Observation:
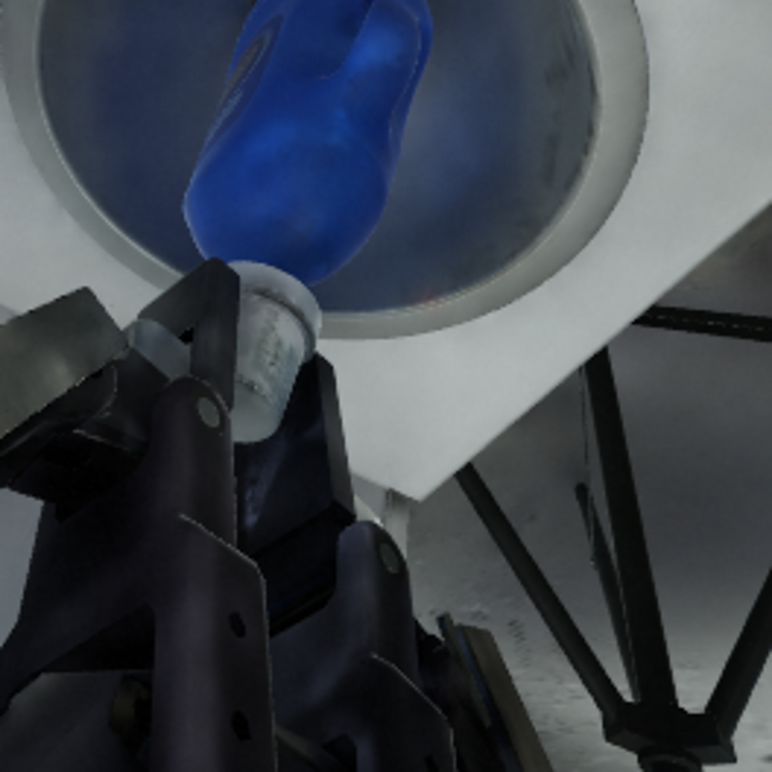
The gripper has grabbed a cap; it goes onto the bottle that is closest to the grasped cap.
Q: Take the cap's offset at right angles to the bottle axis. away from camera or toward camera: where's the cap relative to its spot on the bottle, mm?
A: away from camera, 2.9 mm
